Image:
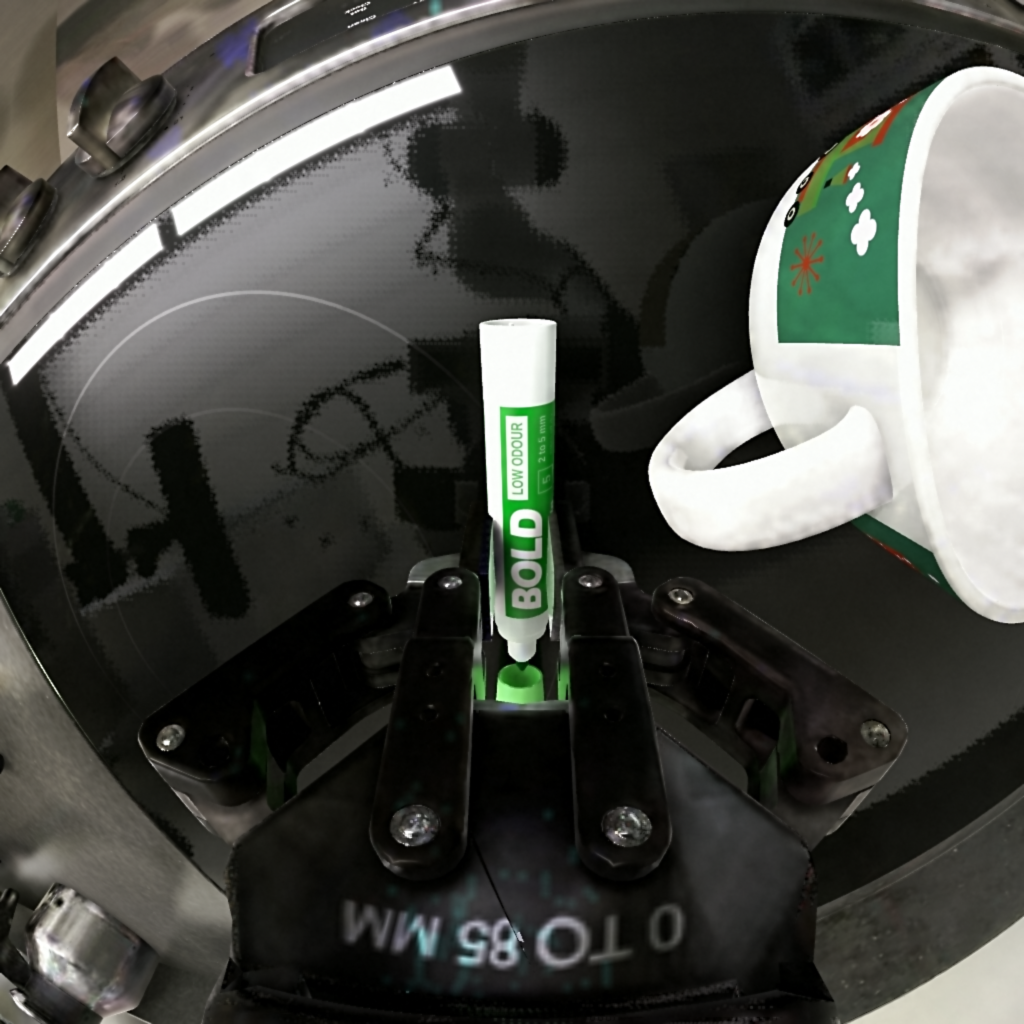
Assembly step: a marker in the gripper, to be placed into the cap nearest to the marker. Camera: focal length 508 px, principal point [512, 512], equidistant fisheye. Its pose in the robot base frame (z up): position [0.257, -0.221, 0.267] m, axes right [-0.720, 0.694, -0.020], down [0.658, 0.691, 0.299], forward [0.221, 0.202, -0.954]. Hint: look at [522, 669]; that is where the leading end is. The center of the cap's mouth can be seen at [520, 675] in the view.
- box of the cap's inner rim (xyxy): [499, 664, 540, 687]
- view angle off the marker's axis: 45°
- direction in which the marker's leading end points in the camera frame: [0.02, 0.89, 0.46]

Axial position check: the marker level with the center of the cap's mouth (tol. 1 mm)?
yes
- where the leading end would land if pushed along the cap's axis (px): [522, 671]
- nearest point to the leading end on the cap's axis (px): [520, 673]

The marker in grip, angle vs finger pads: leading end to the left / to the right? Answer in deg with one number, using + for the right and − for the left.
0

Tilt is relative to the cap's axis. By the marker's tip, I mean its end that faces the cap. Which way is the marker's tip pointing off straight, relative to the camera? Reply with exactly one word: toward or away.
away

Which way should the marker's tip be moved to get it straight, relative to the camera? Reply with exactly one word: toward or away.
toward

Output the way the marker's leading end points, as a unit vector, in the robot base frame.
[0.67, 0.72, -0.17]

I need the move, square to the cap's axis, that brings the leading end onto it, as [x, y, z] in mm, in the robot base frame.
[0.4, -0.4, 2.6]

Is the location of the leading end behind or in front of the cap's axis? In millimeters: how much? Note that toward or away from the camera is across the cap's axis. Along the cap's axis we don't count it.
behind, 2.6 mm

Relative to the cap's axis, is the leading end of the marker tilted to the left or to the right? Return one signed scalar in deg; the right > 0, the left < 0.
0

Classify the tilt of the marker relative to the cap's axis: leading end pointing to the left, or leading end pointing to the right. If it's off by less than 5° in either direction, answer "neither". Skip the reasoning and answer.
neither
